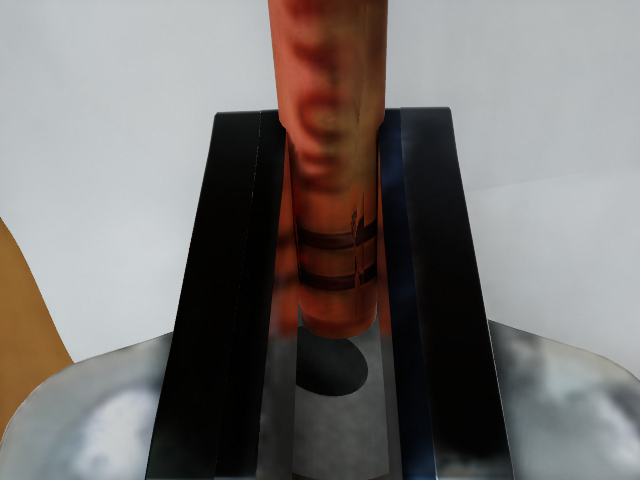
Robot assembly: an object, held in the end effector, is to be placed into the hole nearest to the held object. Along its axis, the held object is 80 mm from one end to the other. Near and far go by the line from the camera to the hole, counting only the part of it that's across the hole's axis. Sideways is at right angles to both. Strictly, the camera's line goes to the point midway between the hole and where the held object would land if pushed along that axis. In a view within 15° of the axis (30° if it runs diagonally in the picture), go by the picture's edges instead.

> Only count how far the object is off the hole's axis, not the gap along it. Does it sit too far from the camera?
Yes.
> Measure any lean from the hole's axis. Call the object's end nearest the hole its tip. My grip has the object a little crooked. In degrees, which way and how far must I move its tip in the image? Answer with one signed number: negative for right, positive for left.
18.6°
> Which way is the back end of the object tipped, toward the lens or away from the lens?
Toward the lens
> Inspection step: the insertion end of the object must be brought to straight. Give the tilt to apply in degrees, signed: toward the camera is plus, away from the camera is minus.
9.5°
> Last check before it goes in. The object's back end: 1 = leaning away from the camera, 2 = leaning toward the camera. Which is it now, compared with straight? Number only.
2
